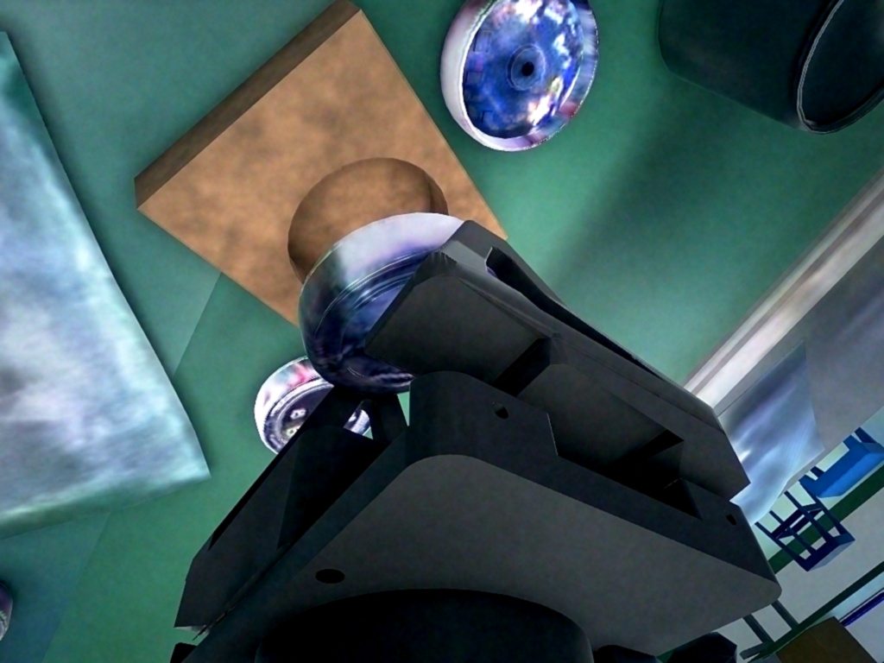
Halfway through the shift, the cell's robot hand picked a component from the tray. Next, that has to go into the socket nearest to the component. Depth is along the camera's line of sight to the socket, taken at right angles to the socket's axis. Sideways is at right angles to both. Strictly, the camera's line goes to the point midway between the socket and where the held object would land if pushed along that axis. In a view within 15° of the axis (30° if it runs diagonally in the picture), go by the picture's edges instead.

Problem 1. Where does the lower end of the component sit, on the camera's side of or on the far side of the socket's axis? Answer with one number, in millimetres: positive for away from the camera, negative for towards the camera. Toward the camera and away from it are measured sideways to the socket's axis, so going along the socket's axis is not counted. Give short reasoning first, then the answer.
Leading end at [400, 292], socket at [372, 238]
Gap along the axis ≈ 55.9 mm
Pushed straight in, it lands at [347, 209]
Its miss has a component of 38.0 px towards the camera
Scale that way ≈ 2.19 px/mm
Offset = 38.0 / 2.19 = 17.4 mm
Answer: -17.4
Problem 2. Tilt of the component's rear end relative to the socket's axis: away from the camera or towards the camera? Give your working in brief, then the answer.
If it were straight, the component would be seen about 42° from end-on
It's seen about 49° from end-on
Its rear end leans 49 - 42 = 7° away from the camera, so its leading end points towards the camera
Answer: Away
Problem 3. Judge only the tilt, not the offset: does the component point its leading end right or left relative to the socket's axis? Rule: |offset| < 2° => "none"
Right
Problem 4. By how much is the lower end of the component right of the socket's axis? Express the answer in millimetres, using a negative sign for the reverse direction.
-2.0
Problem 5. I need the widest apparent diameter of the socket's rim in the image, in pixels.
169
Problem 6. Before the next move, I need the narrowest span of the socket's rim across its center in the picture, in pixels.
140
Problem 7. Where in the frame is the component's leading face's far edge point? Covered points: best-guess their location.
[434, 341]
